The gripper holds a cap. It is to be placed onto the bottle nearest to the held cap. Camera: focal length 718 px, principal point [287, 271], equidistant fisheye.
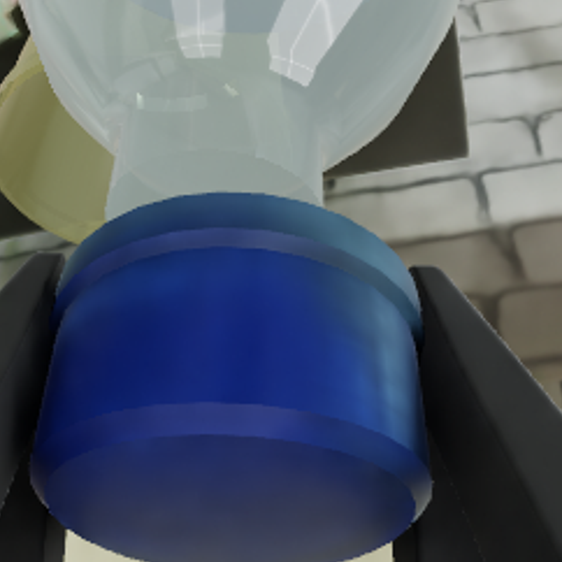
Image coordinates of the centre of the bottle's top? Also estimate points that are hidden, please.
[214, 224]
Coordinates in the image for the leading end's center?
[237, 326]
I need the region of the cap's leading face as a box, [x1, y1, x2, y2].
[57, 192, 419, 416]
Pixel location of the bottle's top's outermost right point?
[324, 231]
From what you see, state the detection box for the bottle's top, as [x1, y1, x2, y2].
[104, 150, 324, 282]
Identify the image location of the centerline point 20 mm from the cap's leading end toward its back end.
[229, 520]
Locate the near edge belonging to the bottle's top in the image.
[217, 148]
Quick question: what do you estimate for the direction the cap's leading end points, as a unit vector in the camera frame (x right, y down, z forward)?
[-0.01, -0.75, 0.66]
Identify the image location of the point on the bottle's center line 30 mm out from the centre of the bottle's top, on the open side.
[198, 471]
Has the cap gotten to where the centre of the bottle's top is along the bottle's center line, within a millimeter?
no
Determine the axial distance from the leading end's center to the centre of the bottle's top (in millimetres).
17.4 mm
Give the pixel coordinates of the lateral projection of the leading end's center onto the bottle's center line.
[205, 356]
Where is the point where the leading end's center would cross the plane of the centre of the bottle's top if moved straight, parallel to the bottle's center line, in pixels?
[243, 189]
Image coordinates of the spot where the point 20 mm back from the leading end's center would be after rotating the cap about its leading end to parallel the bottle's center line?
[230, 530]
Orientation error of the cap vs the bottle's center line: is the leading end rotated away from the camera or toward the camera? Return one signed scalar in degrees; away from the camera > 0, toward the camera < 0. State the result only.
7.8
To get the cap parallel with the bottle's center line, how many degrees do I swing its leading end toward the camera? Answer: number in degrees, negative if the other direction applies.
7.8
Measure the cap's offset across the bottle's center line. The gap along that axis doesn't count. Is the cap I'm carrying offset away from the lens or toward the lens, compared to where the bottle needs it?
It's offset toward the lens.
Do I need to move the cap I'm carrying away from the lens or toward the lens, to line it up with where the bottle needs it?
I need to move it away from the lens.
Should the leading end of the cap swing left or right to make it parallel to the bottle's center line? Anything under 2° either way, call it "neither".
neither
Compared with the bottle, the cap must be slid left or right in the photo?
Left
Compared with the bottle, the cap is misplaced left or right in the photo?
Right
